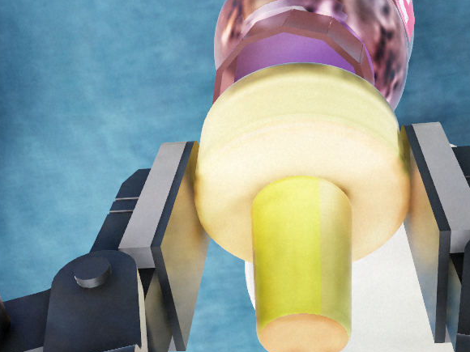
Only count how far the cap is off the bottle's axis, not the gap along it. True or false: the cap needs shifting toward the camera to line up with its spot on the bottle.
True
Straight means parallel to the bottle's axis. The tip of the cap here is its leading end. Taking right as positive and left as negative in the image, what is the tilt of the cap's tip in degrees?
-13°
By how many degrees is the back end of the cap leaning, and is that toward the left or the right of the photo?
13°, toward the right.
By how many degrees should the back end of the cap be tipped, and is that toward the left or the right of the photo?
13°, toward the left.
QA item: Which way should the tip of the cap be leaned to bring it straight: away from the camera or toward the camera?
The tip should be leaned 12° away from the camera.
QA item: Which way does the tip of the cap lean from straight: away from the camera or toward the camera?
The tip leans 12° toward the camera.
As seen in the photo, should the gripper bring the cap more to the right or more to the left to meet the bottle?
It should bring it more to the left.
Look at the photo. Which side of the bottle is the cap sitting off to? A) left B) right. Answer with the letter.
B
